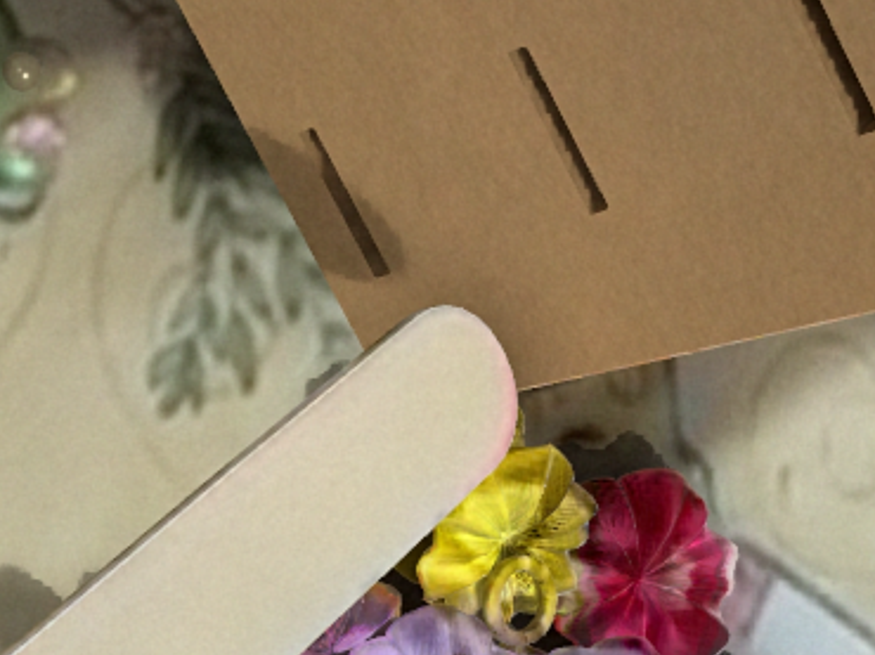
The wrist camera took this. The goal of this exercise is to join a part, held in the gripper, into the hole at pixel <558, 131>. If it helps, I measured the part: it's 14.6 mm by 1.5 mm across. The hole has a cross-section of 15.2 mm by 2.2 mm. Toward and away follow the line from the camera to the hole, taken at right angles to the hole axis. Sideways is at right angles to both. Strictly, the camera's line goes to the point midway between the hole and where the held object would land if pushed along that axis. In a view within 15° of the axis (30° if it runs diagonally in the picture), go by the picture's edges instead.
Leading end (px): (498, 351)
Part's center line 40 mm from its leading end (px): (192, 621)
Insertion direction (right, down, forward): [0.60, -0.43, 0.68]
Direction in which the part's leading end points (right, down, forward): [0.60, -0.42, 0.68]
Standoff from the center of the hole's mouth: 8.1 mm
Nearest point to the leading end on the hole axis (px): (505, 172)
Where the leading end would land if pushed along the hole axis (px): (549, 306)
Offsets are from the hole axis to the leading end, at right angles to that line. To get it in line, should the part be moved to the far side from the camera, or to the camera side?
To the camera side, 13.9 mm.
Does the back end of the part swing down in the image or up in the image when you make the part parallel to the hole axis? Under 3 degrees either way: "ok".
ok
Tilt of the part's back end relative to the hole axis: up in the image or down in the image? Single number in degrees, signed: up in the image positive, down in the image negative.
0
